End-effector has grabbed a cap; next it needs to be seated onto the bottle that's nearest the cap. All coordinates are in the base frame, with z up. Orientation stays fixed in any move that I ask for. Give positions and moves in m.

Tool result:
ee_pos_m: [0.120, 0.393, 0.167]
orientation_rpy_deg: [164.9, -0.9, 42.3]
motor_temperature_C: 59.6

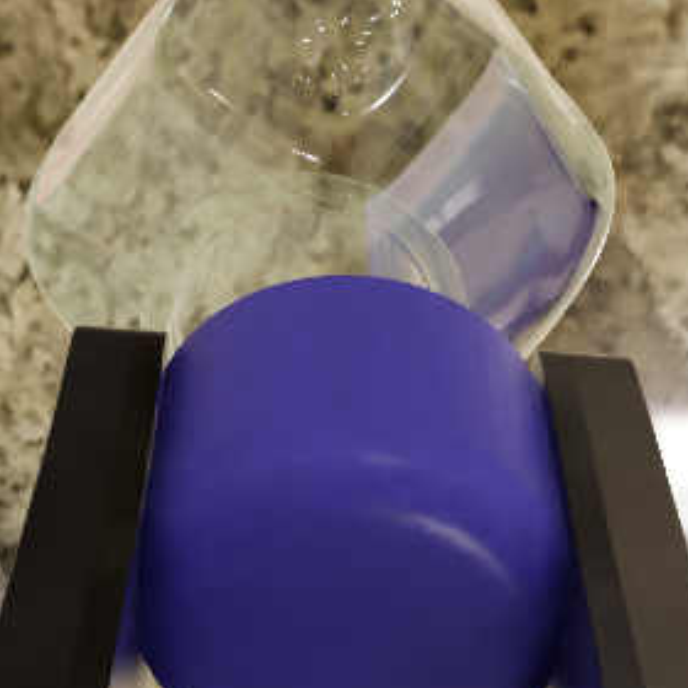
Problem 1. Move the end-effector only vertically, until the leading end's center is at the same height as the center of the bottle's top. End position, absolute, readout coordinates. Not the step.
[0.120, 0.393, 0.160]
